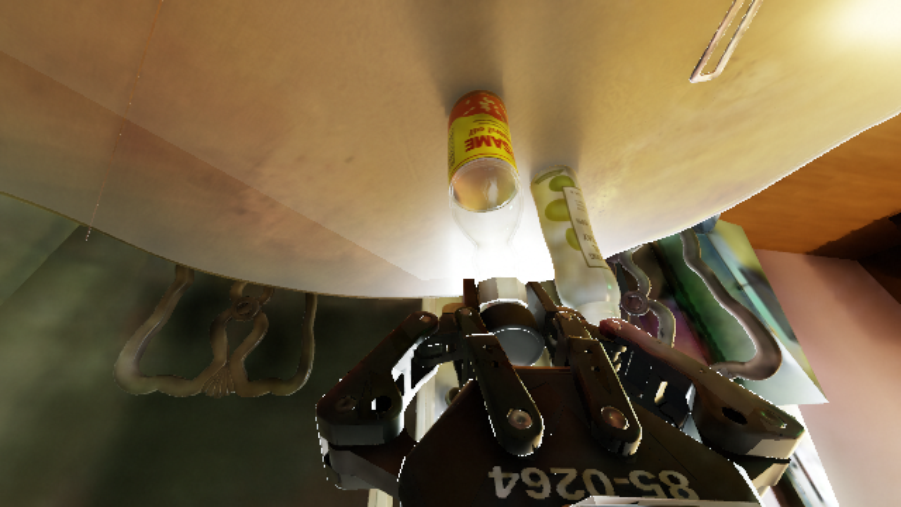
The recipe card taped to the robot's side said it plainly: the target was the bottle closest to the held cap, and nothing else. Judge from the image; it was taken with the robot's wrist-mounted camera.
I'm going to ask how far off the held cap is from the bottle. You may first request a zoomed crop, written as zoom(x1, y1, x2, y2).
zoom(420, 250, 570, 400)
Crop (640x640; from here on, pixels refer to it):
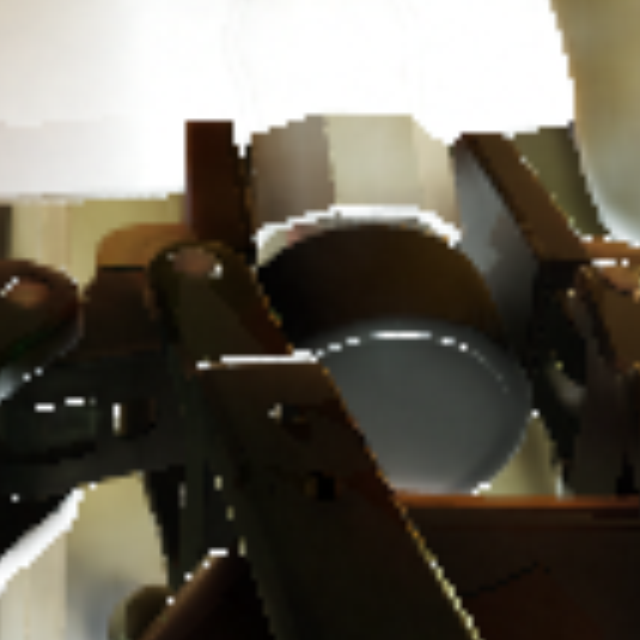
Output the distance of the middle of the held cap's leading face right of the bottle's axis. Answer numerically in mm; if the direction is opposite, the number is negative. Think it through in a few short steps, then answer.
Leading end at [357, 324], bottle at [350, 250]
Gap along the axis ≈ 10.1 mm
Pushed straight on, it lands at [348, 251]
Its miss has a component of 2.5 px left
Scale that way ≈ 7.42 px/mm
Offset = 2.5 / 7.42 = 0.3 mm
Answer: -0.3
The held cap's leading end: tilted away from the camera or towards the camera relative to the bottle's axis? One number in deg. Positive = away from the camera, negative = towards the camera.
27
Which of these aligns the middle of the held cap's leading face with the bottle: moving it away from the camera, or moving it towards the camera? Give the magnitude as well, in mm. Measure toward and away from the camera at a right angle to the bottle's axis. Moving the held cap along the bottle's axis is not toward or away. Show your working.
Leading end at [357, 324], bottle at [350, 250]
Gap along the axis ≈ 10.1 mm
Pushed straight on, it lands at [348, 251]
Its miss has a component of 0.2 px away from the camera
Scale that way ≈ 2.72 px/mm
Offset = 0.2 / 2.72 = 0.1 mm
Answer: 0.1 mm towards
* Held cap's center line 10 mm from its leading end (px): [371, 384]
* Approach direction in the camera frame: [-0.01, -0.84, 0.55]
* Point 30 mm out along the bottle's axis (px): [379, 486]
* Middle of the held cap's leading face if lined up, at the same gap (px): [359, 324]
